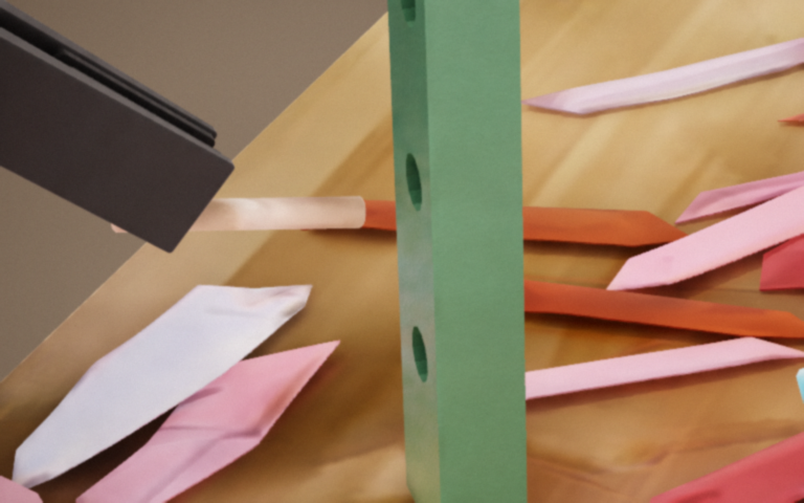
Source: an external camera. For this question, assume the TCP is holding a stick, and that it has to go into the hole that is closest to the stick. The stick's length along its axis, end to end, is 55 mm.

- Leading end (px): [362, 212]
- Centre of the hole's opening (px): [413, 181]
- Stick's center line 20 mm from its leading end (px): [272, 213]
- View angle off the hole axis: 77 deg
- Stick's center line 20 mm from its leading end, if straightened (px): [273, 226]
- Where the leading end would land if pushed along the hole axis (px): [414, 203]
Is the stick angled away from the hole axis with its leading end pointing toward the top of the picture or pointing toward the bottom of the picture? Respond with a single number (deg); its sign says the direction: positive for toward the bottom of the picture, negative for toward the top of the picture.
+8
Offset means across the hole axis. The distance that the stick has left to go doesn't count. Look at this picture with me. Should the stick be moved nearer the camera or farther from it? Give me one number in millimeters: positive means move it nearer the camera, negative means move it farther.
+3 mm
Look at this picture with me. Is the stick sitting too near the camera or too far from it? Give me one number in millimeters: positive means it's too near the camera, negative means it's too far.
-3 mm
